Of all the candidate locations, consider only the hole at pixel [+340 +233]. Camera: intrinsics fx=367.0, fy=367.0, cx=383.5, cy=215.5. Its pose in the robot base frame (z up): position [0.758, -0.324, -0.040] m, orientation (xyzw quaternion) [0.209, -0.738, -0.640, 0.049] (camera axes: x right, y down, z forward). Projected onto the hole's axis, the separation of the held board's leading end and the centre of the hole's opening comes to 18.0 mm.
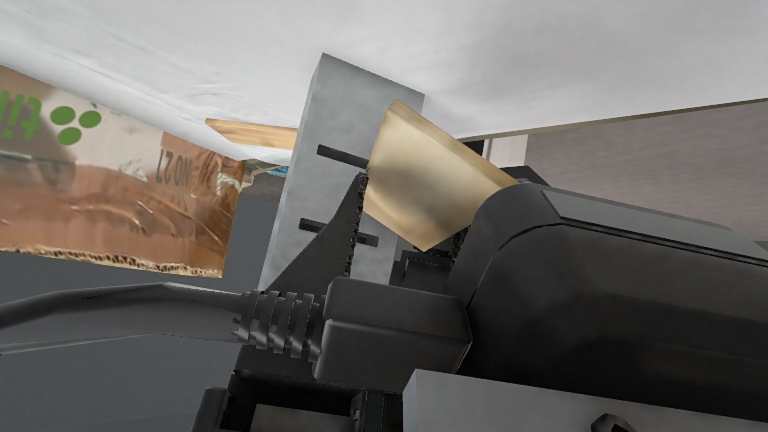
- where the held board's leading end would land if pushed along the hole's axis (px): (379, 226)
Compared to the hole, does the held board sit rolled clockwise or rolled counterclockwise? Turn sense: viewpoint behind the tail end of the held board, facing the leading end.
clockwise
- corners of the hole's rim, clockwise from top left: (300, 217), (379, 236), (377, 247), (298, 228)
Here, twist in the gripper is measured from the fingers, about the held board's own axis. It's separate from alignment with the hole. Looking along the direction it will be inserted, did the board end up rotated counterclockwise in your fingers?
No
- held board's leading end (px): (391, 224)
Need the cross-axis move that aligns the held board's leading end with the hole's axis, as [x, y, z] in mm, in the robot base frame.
[22.8, 0.0, 9.3]
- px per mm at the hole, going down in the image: 1.7
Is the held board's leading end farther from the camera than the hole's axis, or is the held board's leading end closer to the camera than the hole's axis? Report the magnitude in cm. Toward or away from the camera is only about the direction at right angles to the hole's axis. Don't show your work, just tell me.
2.46 cm farther
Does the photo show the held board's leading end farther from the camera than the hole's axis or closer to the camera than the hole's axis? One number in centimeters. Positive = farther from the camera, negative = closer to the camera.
2.46
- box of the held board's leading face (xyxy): [353, 196, 429, 252]
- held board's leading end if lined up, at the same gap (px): (349, 231)
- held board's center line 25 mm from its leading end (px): (401, 212)
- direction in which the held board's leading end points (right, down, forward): [-0.18, 0.26, 0.95]
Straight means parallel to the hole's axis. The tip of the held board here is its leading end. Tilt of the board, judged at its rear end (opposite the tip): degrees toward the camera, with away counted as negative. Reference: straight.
9.3°
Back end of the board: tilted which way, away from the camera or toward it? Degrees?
Toward the camera, 9.3°
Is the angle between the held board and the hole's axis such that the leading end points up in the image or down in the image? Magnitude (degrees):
11.3° down
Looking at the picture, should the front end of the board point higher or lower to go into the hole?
higher
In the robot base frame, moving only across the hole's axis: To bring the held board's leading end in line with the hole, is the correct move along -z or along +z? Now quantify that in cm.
0.93 cm +z
